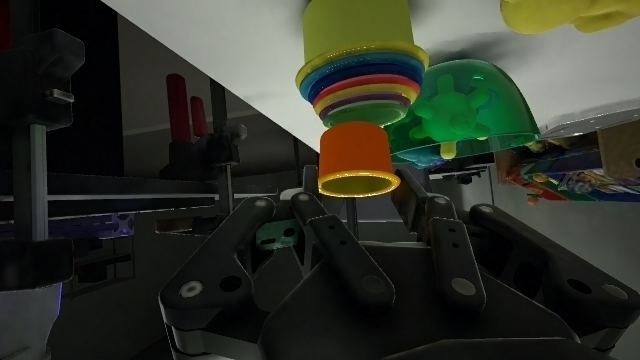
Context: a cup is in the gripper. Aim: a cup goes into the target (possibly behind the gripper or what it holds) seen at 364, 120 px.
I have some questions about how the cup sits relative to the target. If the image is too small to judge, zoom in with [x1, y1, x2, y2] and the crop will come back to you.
[280, 60, 460, 240]
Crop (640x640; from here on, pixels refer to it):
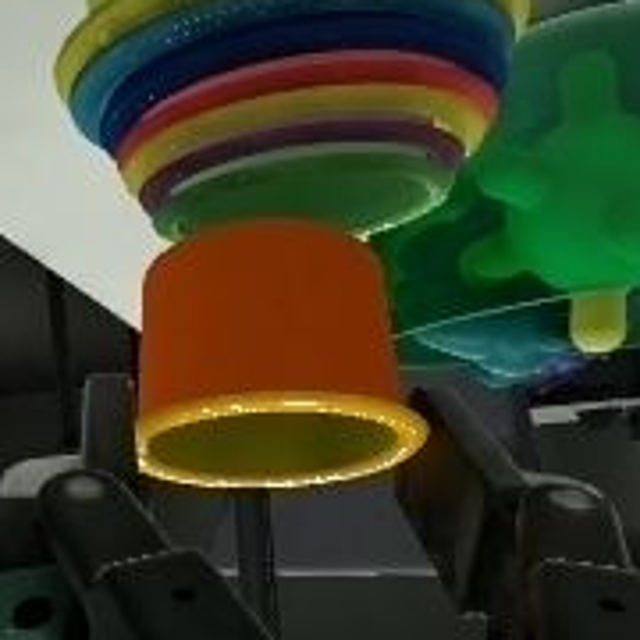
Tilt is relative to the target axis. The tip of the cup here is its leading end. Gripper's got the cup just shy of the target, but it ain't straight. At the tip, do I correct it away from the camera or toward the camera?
Toward
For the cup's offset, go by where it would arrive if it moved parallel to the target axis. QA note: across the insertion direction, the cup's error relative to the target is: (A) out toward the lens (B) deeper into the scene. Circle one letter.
A
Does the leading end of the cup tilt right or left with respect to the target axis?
Right
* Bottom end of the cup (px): x=260, y=268
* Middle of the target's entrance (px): x=300, y=215
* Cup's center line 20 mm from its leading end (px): x=265, y=374
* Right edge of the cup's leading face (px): x=375, y=258
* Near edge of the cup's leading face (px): x=253, y=213
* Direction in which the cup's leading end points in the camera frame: [-0.01, -0.95, 0.30]
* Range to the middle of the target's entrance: 19.0 cm
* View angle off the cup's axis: 63.9°
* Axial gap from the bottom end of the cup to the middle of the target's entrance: 11 mm
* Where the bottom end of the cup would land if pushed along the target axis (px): x=254, y=209
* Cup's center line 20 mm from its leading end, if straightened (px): x=271, y=380
